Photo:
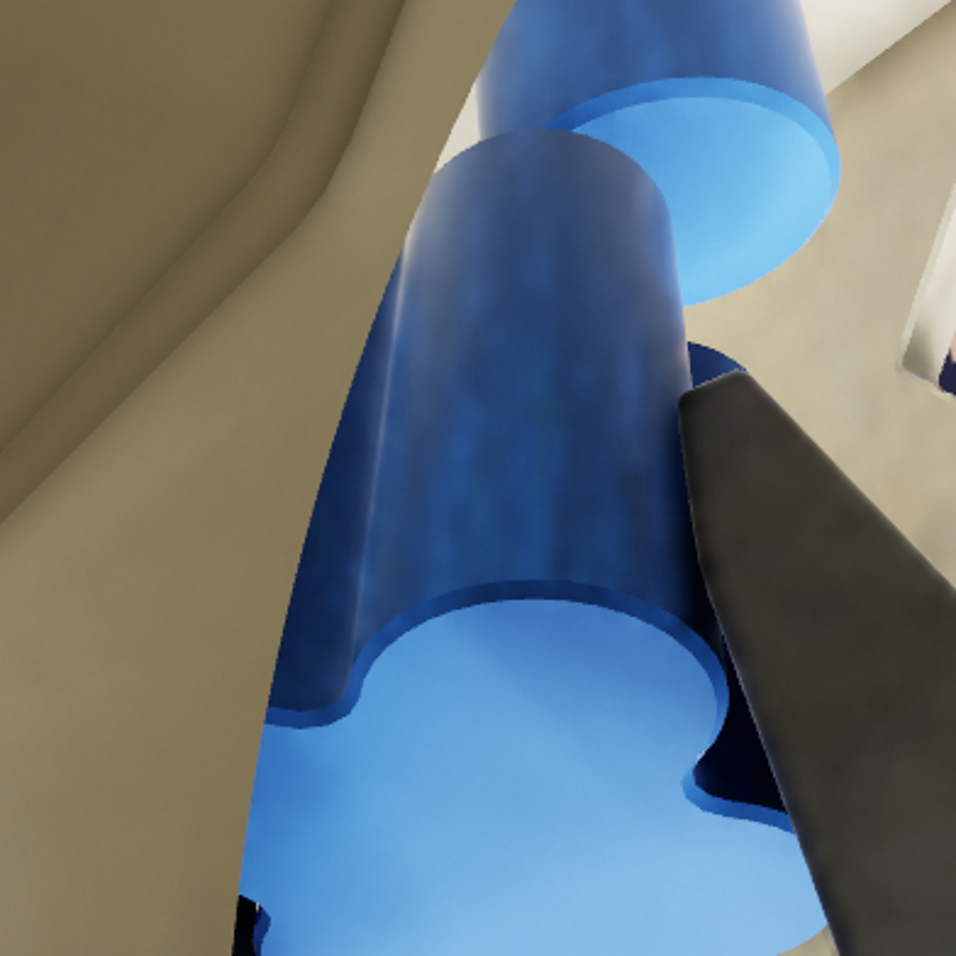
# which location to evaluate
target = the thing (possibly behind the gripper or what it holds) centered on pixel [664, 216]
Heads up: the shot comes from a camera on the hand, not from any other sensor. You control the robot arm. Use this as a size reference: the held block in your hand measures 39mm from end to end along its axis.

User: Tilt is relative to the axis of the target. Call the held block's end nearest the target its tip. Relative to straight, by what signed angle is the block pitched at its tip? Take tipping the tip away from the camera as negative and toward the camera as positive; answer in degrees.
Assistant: -18.8°
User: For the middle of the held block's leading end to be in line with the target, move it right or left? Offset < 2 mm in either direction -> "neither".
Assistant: Right
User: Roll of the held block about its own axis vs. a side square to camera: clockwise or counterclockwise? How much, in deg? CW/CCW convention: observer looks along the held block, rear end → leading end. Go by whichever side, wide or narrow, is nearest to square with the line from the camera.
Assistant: 30.5 deg counterclockwise
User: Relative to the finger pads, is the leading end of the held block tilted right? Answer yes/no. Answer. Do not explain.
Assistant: Yes
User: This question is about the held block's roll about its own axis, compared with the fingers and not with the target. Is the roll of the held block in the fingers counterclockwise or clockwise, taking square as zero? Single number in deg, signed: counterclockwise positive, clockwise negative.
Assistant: -1.2
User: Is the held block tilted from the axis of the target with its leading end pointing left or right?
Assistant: Right
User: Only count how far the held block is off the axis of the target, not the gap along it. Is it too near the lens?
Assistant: Yes
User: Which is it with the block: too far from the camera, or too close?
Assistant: Too close to the camera, 4.6 mm.
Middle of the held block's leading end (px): (484, 385)
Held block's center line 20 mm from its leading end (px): (474, 585)
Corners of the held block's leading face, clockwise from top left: (137, 297), (605, 77), (802, 465), (399, 601)
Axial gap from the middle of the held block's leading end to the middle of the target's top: 16.7 mm
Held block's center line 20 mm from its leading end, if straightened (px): (505, 635)
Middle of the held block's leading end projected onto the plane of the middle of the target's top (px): (469, 209)
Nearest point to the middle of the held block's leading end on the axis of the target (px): (693, 389)
